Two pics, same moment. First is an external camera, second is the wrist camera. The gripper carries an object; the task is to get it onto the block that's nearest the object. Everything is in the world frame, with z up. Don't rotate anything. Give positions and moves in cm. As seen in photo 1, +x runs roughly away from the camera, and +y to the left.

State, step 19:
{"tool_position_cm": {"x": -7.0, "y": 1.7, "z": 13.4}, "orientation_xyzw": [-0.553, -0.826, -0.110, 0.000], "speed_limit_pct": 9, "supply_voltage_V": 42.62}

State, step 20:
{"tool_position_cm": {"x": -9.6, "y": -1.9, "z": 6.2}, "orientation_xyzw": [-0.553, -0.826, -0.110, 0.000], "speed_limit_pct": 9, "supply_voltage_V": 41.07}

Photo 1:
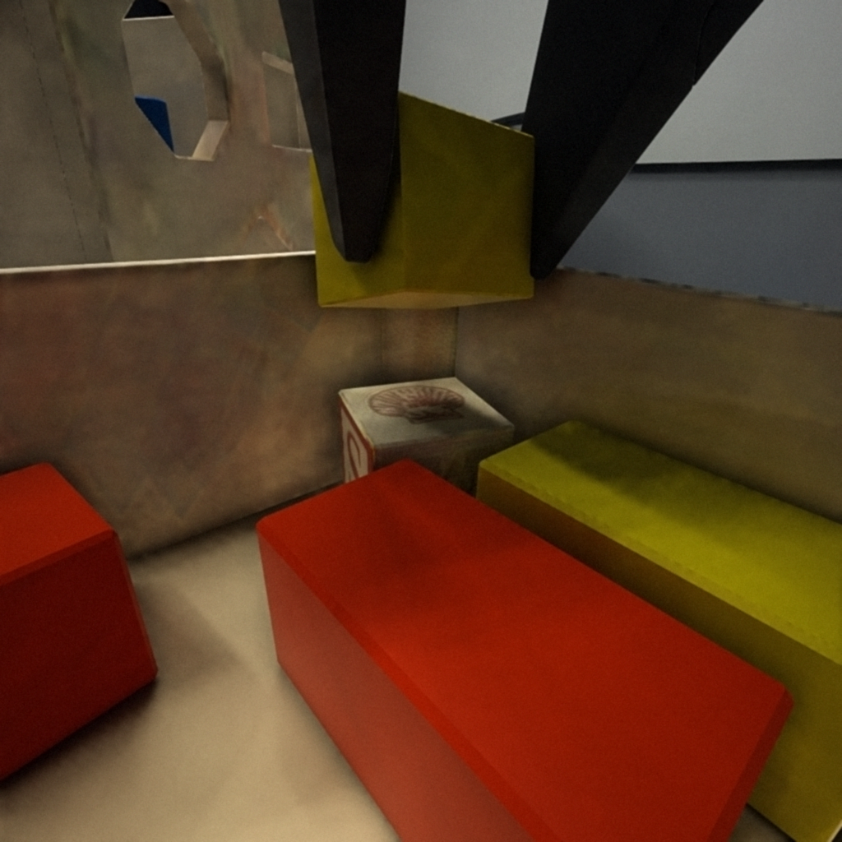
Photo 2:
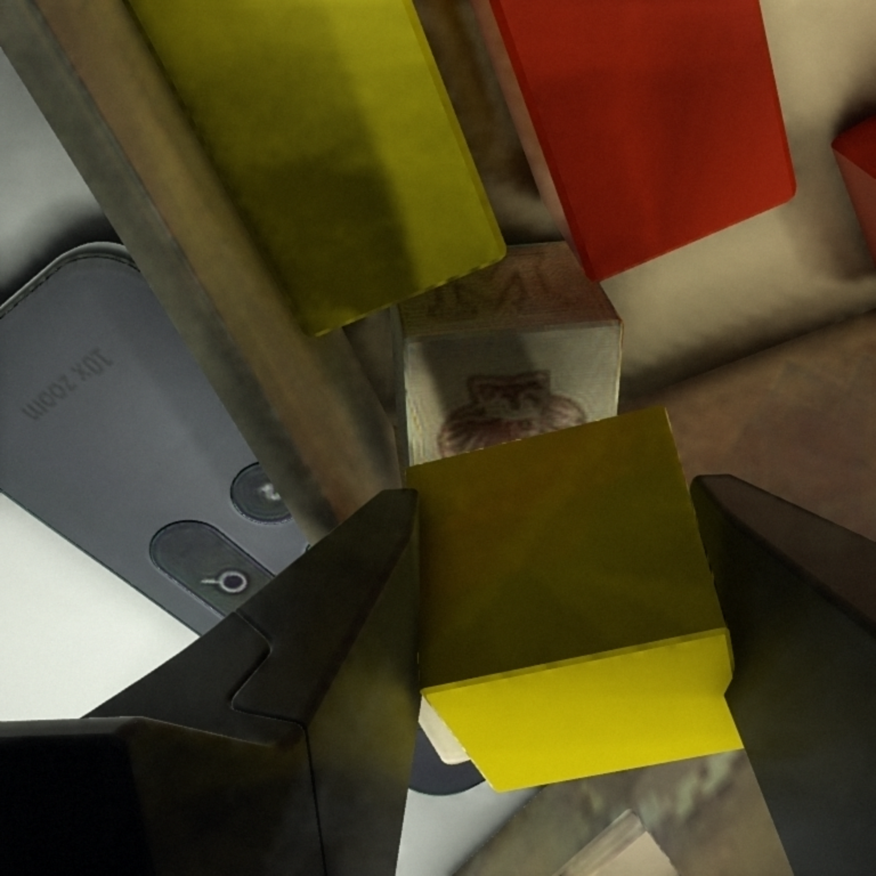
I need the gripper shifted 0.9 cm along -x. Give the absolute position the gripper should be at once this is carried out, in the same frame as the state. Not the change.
{"x": -10.5, "y": -1.9, "z": 6.2}
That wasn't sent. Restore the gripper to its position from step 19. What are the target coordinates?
{"x": -7.0, "y": 1.7, "z": 13.4}
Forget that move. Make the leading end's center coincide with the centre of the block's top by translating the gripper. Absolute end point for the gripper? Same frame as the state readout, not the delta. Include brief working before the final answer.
Now at {"x": -9.6, "y": -1.9, "z": 6.2}
Move by {"x": 0.3, "y": 0.0, "z": -2.2}
x: -9.6 + 0.3 = -9.3
y: -1.9 + 0.0 = -1.9
z: 6.2 - 2.2 = 4.0
=> {"x": -9.3, "y": -1.9, "z": 4.0}
